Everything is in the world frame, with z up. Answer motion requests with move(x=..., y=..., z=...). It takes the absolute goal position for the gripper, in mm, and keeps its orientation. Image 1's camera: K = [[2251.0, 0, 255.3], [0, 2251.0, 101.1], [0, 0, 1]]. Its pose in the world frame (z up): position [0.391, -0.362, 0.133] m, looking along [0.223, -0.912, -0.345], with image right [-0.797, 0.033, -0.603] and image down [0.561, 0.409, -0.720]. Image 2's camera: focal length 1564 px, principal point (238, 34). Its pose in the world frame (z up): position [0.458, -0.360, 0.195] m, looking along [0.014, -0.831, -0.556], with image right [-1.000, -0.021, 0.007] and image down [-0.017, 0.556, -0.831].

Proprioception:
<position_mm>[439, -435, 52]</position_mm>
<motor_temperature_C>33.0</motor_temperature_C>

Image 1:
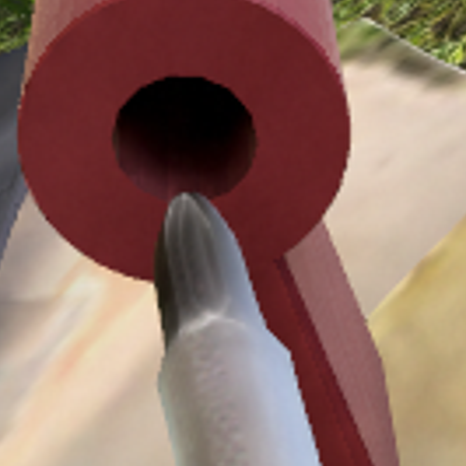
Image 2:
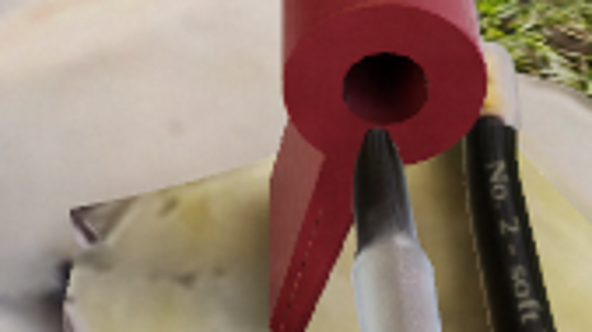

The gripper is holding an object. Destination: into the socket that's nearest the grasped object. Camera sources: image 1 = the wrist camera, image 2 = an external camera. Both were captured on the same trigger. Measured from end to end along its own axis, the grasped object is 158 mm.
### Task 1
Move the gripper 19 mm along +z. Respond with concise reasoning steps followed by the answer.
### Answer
Now at [439, -435, 52]
Move by [0, 0, 19]
x: 439 + 0 = 439
y: -435 + 0 = -435
z: 52 + 19 = 71
=> move(x=439, y=-435, z=71)
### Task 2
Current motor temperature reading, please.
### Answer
33.0 C
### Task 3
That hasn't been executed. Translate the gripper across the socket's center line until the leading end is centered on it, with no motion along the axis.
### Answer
move(x=438, y=-435, z=54)
